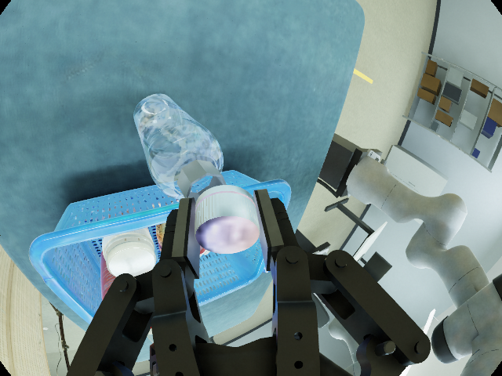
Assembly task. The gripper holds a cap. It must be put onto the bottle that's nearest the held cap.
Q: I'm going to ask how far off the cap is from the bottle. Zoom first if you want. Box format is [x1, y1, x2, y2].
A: [150, 110, 290, 250]
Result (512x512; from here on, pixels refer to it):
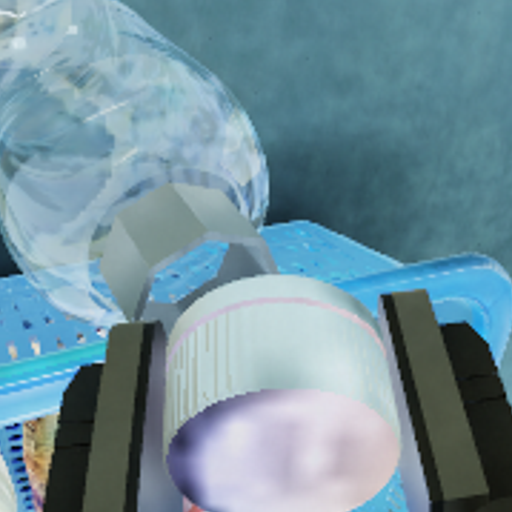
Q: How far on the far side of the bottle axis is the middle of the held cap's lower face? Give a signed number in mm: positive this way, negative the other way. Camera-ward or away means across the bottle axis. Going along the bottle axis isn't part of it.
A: 2
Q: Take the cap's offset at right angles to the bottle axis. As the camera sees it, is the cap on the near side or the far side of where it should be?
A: the far side
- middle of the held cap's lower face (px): (276, 357)
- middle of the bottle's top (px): (209, 302)
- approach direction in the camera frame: [-0.54, -0.55, 0.64]
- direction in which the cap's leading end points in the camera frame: [-0.13, -0.65, 0.75]
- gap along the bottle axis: 16 mm
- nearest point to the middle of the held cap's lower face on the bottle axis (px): (254, 364)
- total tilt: 25 degrees
